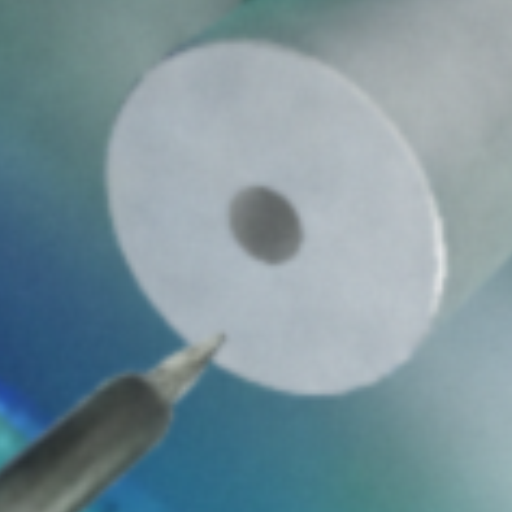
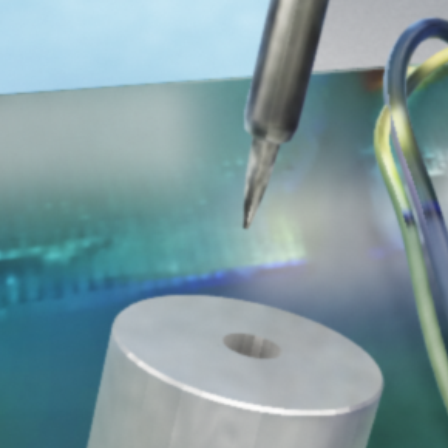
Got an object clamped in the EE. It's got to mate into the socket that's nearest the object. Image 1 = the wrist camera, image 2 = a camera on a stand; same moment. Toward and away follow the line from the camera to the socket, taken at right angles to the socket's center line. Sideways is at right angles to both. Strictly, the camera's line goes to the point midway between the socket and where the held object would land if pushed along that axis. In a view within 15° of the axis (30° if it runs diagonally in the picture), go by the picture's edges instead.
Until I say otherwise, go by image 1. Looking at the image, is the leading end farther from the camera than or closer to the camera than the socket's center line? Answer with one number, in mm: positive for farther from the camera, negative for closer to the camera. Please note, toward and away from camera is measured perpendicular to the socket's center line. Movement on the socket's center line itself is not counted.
-2.4
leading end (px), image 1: (222, 336)
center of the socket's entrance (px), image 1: (264, 225)
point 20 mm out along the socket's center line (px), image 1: (173, 299)
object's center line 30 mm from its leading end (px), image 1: (60, 473)
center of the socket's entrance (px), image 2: (252, 345)
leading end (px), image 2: (245, 228)
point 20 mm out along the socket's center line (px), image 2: (280, 232)
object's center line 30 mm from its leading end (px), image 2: (291, 37)
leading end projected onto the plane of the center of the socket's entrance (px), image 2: (217, 347)
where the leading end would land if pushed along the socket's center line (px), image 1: (312, 258)
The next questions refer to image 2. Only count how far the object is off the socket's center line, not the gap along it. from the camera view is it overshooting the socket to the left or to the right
to the left
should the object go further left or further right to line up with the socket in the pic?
further right
